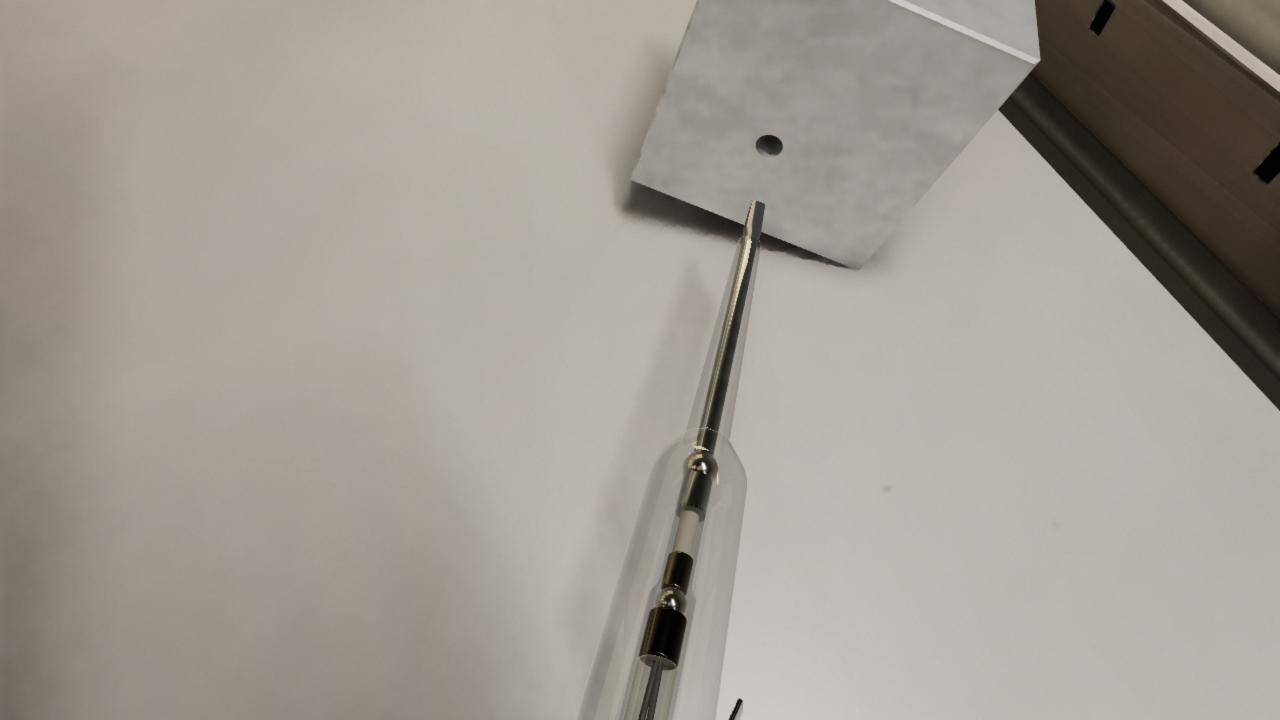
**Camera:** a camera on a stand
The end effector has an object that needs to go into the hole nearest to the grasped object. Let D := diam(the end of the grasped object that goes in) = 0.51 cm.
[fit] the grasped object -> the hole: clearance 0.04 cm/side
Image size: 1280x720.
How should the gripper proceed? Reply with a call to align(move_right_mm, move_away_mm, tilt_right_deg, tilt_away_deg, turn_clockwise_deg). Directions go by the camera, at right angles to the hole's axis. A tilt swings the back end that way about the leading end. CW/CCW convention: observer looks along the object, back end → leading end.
align(-0.4, 1.5, 0, 7, 0)
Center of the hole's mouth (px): (769, 146)
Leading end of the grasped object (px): (758, 202)
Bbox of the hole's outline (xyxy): [755, 134, 782, 157]
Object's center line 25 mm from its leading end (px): (740, 283)
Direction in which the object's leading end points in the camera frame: [0.23, -0.72, 0.66]
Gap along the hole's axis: 19.3 mm
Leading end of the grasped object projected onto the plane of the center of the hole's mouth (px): (772, 140)
